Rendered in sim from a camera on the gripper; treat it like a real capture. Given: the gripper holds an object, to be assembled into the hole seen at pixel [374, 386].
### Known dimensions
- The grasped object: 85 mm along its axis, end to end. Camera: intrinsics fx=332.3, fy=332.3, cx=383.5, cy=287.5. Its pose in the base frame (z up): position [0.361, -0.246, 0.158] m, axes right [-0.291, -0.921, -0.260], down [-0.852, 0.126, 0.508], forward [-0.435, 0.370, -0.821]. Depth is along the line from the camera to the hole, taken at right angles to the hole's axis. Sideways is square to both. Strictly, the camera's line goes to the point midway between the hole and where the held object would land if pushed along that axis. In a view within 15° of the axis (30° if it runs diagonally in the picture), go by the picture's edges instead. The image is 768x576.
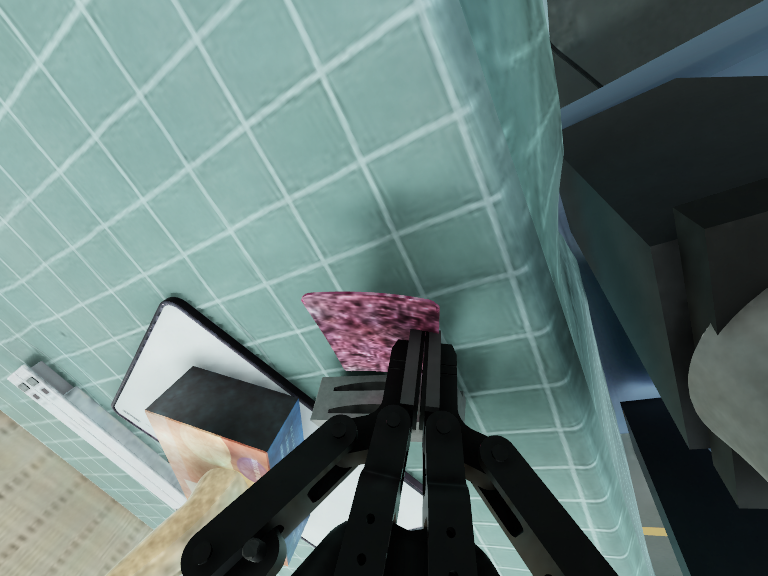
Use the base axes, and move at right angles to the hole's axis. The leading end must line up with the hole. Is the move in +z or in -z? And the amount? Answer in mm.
+z, 4.6 mm
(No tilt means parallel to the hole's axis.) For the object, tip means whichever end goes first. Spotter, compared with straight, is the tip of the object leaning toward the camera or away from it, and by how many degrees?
Away from the camera, 16°
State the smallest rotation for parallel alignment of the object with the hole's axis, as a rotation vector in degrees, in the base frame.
[-5, 7, 14]
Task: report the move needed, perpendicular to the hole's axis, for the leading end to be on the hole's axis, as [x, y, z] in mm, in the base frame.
[-1.6, 12.3, 4.6]
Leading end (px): (390, 373)
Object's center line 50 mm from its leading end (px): (379, 336)
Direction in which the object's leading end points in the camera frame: [0.12, 0.56, 0.82]
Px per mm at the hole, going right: 1.7
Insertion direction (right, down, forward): [0.36, 0.64, 0.68]
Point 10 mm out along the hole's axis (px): (368, 378)
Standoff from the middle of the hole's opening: 6.6 mm
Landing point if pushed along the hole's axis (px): (394, 378)
